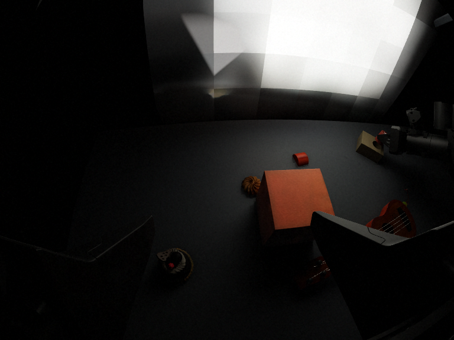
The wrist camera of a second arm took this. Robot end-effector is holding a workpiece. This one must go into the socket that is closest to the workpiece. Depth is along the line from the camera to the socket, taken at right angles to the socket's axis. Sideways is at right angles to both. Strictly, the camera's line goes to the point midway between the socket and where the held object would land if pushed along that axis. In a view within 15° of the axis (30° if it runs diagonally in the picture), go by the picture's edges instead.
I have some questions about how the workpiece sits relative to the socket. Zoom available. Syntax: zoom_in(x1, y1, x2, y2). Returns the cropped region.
zoom_in(320, 100, 420, 200)
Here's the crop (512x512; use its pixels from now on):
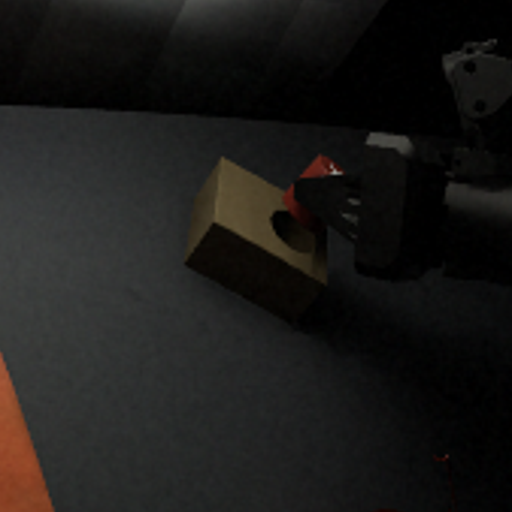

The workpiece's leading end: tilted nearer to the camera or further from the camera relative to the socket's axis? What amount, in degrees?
14° nearer
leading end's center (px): (300, 215)
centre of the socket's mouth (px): (293, 231)
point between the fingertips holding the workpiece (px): (305, 192)
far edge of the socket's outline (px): (302, 219)
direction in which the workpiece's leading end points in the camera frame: [-0.28, 0.60, 0.75]
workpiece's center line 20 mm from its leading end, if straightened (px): (319, 189)
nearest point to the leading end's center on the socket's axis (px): (303, 218)
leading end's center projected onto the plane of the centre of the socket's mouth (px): (291, 228)
